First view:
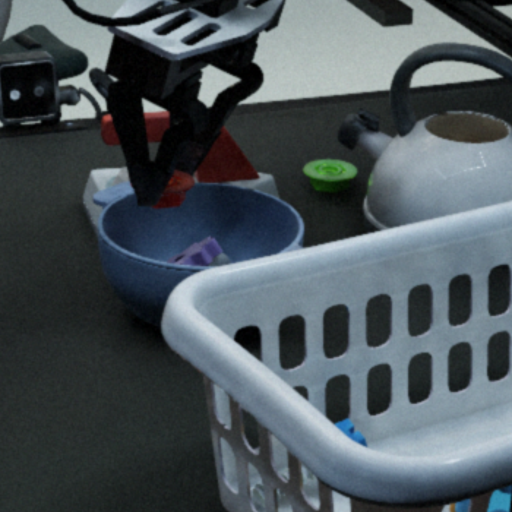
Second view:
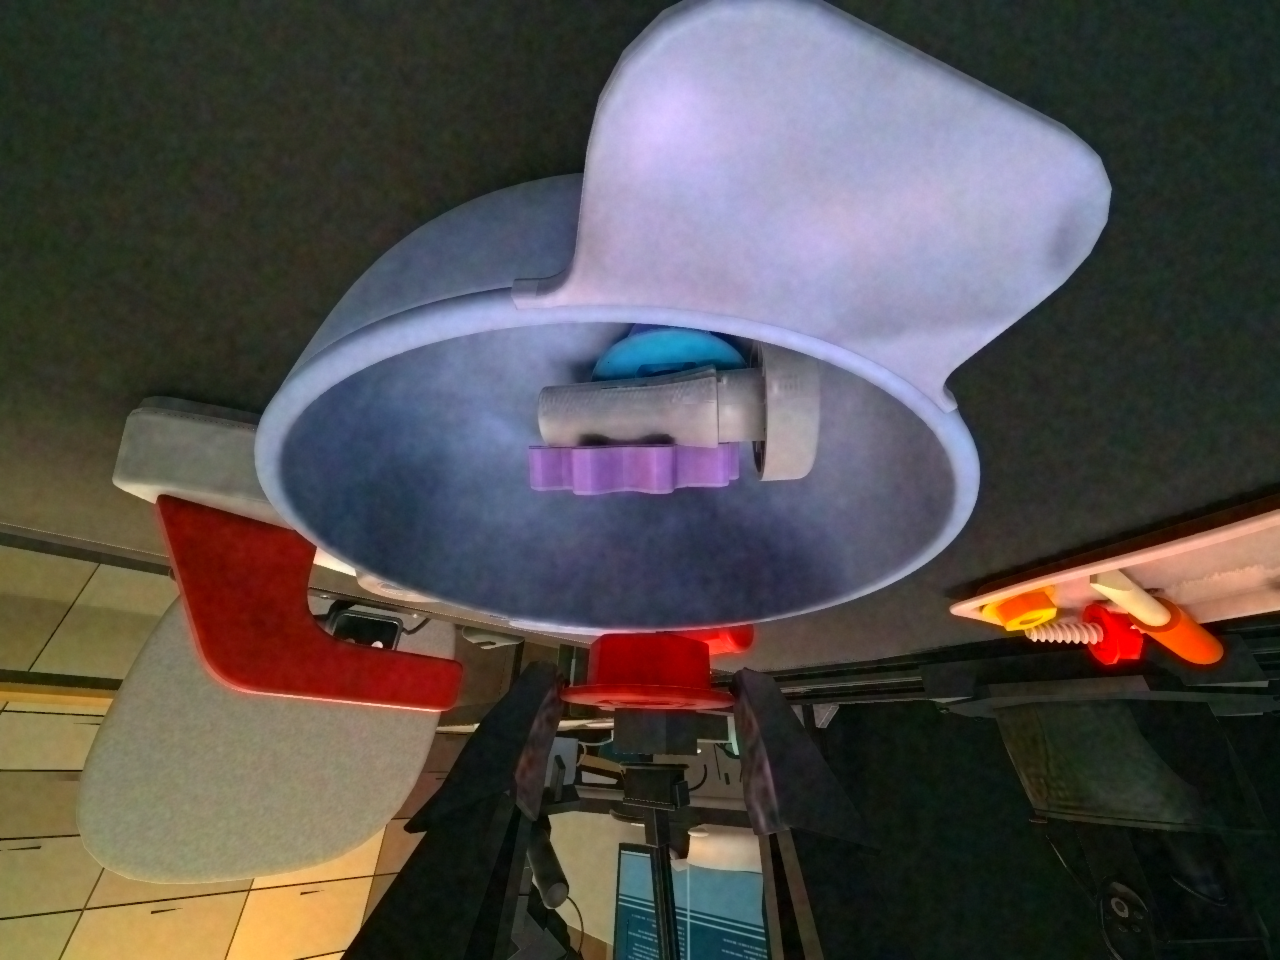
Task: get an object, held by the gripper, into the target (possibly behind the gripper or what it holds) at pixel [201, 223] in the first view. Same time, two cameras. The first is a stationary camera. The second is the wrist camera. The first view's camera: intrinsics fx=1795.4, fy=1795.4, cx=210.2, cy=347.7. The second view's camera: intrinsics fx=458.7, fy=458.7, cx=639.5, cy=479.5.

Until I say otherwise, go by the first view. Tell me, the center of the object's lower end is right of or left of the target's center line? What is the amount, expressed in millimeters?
Left, 22 mm
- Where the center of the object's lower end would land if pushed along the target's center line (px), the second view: (649,591)
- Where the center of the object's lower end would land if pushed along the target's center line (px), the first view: (162,219)
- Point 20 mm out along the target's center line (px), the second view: (614,663)
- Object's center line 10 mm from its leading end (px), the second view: (647,692)
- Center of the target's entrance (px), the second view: (620,555)
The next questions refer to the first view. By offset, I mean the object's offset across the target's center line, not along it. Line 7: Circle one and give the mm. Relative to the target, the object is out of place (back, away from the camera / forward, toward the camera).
Back, away from the camera, 5 mm
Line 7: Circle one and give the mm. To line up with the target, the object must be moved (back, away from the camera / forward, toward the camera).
Forward, toward the camera, 5 mm
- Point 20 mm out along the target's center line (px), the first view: (202,191)
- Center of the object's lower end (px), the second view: (648,643)
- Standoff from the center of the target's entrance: 12 mm
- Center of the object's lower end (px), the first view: (162,200)
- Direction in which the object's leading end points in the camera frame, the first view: [0.00, 0.89, 0.46]
